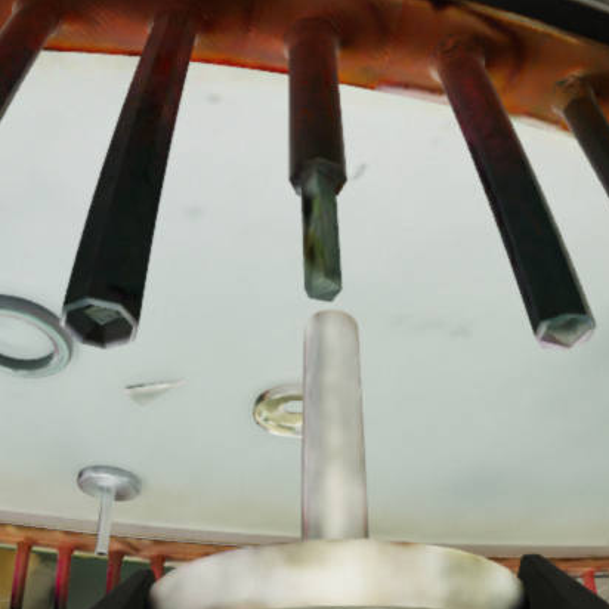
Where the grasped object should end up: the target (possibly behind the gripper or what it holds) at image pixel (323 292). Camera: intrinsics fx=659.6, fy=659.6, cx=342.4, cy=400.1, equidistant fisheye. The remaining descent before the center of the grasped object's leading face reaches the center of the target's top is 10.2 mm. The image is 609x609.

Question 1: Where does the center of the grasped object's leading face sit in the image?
(330, 328)

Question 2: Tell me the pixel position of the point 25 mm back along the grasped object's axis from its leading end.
(332, 418)

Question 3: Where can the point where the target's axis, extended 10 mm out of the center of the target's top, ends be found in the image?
(323, 326)

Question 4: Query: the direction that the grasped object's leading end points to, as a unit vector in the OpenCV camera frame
[-0.02, -0.80, 0.60]

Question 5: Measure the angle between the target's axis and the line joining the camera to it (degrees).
49.7

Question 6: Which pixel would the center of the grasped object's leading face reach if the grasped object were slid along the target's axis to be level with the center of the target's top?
(330, 294)

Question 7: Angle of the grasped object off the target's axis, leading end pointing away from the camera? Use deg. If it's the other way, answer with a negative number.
6.3

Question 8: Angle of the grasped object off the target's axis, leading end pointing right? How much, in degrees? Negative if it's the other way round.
0.2

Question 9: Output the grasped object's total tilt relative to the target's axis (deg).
6.3
